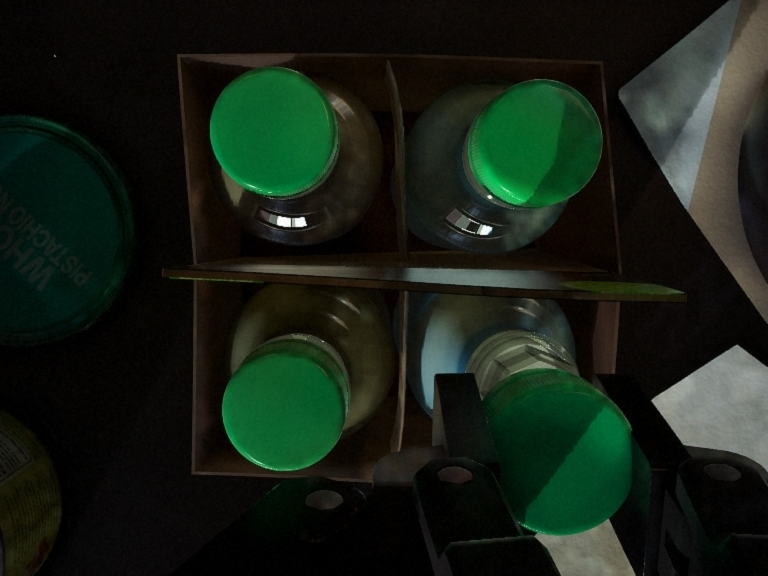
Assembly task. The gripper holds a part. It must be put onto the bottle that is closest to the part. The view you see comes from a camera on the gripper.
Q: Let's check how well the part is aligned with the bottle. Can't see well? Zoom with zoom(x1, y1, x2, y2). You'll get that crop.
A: zoom(410, 306, 680, 576)
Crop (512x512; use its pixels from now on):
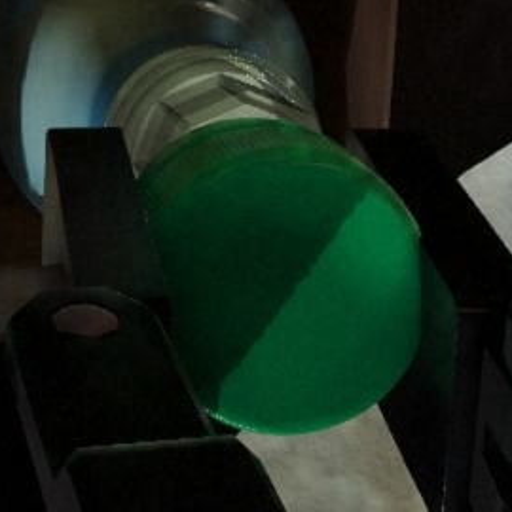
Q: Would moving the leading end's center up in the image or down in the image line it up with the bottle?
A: up
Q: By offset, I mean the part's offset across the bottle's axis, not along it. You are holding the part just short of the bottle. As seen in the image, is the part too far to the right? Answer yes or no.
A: No
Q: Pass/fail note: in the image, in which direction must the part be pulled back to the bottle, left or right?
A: Right
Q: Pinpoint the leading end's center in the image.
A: (246, 247)
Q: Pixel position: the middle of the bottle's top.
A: (246, 185)
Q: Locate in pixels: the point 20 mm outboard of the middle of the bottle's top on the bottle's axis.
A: (289, 225)
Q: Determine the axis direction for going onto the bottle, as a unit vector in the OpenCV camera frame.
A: [-0.03, -0.06, 1.00]
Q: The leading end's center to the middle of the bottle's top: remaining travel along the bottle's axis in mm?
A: 23 mm
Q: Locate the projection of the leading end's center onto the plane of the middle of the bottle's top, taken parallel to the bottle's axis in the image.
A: (204, 199)
